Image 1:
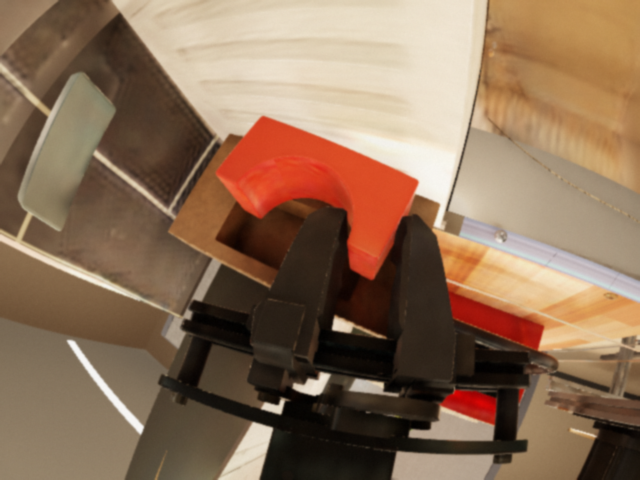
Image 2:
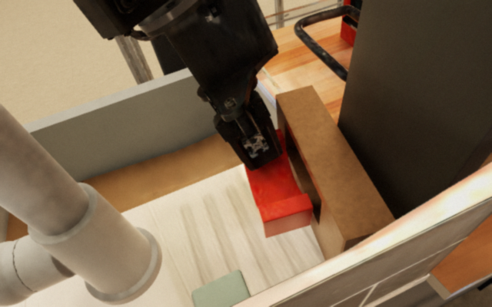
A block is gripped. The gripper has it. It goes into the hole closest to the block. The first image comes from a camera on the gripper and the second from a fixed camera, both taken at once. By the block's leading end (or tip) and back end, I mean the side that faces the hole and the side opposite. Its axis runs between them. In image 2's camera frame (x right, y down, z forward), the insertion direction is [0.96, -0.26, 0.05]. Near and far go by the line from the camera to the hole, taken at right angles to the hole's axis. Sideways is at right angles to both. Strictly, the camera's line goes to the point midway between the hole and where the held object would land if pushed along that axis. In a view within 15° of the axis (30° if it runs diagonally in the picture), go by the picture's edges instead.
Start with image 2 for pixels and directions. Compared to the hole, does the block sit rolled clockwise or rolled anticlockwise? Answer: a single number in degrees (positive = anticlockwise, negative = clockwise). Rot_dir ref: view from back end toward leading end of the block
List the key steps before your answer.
Across its leading end, its midline runs from (280, 139) to (312, 217)
Matched to the hole, that would run from (280, 142) to (312, 214)
So it's rolled about 6° clockwise
So: -6
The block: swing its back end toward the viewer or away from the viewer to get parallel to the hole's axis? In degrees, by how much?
0 degrees
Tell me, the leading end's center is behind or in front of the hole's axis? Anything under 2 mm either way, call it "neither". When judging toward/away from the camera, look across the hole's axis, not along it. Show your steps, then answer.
Image 2: leading end at (295, 175), hole at (300, 171)
Image 1: leading end at (321, 213), hole at (292, 236)
Let g be the gap along the axis, d the offset away from image 2's camera, and s the offset downward in image 2
s ≈ 1.4 mm
In image 2 it looks 4.4 mm out along the axis: 0.98 g + 0.2 d = 4.4
In image 1 it looks 14.9 mm across the axis (right is positive): 1.0 d + 0.01 s = 14.9
Solving: g = 1.5 mm, d = 14.9 mm
So: behind
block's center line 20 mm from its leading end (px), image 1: (314, 189)
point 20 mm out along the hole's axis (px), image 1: (280, 216)
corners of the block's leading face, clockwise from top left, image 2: (280, 127), (313, 207), (310, 225), (280, 150)
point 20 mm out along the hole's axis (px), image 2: (269, 180)
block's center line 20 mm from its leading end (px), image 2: (265, 183)
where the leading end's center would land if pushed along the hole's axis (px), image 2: (297, 174)
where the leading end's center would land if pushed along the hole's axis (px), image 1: (322, 214)
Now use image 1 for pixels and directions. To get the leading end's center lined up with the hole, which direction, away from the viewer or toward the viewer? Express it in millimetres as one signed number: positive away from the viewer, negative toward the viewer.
-3.6
